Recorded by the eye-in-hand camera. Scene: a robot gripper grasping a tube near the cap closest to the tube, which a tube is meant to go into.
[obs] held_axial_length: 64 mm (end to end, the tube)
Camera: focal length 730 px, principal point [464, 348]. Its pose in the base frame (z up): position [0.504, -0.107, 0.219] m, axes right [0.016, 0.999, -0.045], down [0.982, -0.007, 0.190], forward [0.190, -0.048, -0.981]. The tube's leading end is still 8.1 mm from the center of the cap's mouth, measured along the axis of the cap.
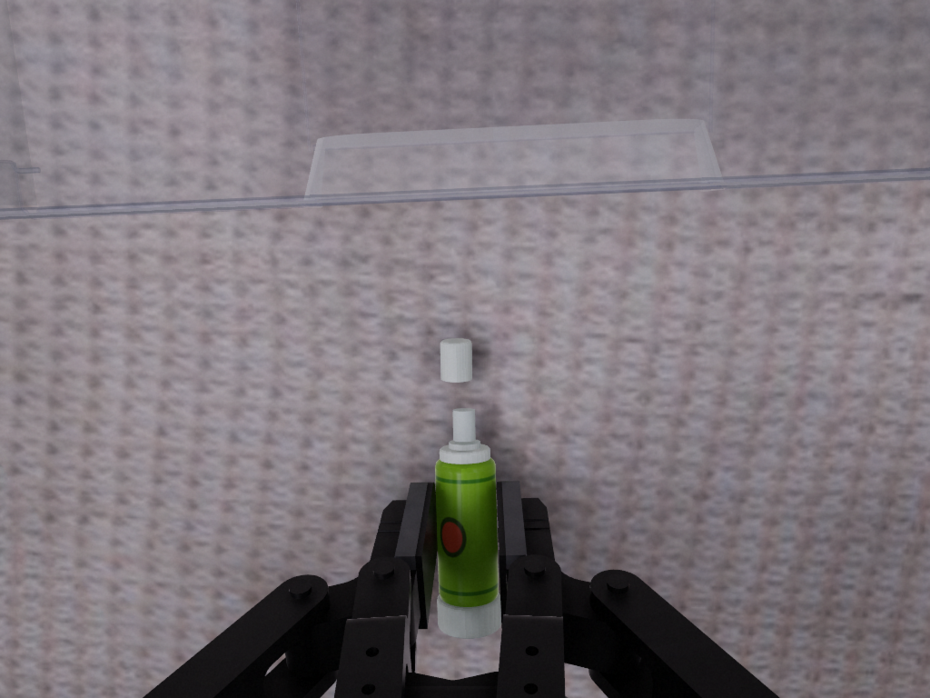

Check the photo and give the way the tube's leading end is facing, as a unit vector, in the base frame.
[-0.99, -0.02, -0.12]

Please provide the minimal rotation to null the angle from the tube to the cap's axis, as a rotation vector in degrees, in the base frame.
[0, 7, -1]

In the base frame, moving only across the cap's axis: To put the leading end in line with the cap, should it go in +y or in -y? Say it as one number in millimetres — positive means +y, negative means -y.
-2.2

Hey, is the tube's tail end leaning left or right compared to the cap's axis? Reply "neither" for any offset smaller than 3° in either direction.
neither

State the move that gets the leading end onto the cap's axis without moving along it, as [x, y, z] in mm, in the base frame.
[0.0, -2.2, -4.6]

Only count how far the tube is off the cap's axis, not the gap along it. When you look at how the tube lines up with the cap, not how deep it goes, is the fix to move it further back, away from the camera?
Yes

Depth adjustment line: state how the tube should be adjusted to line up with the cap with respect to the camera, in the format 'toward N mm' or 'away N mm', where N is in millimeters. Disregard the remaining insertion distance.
away 4.8 mm

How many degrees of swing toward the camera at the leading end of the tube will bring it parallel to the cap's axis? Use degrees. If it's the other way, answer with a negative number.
7

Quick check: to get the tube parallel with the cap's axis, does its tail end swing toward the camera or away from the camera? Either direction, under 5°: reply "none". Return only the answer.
Away

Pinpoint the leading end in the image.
[463, 409]

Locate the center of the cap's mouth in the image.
[456, 378]

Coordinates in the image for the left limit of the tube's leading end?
[452, 410]

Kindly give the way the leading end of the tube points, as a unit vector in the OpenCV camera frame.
[-0.03, -1.00, -0.07]

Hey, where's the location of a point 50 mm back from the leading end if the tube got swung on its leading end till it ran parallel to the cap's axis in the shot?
[466, 569]

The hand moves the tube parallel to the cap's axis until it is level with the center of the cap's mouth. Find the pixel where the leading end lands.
[463, 382]
